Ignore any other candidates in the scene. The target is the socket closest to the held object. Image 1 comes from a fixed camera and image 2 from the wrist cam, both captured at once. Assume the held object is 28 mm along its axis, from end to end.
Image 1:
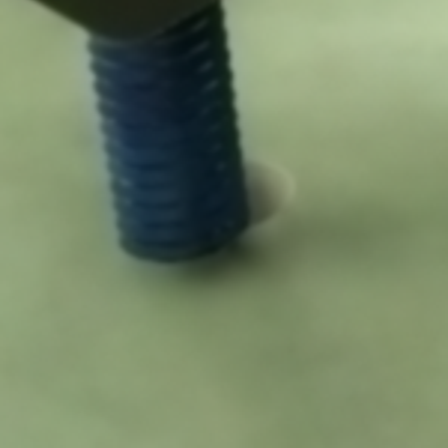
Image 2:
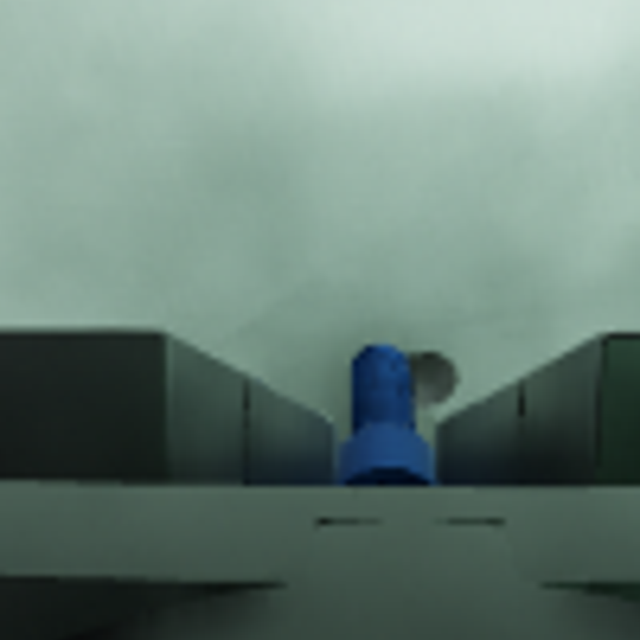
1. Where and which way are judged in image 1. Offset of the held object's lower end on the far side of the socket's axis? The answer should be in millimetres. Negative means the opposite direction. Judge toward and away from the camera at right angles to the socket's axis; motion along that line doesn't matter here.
-6.0
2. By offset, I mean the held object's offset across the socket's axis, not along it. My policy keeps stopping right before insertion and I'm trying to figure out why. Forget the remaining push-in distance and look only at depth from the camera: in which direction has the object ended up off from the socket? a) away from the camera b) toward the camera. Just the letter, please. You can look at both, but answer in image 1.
b
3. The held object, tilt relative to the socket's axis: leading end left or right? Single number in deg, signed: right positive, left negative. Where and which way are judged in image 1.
-1
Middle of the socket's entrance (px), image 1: [219, 194]
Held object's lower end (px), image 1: [184, 228]
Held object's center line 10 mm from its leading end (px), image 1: [162, 77]
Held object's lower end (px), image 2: [380, 369]
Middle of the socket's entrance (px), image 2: [424, 380]
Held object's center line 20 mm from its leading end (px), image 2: [384, 465]
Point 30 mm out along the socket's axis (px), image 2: [437, 528]
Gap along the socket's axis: 1.5 mm
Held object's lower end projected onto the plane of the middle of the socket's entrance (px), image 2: [380, 362]
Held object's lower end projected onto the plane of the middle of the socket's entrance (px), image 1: [188, 250]
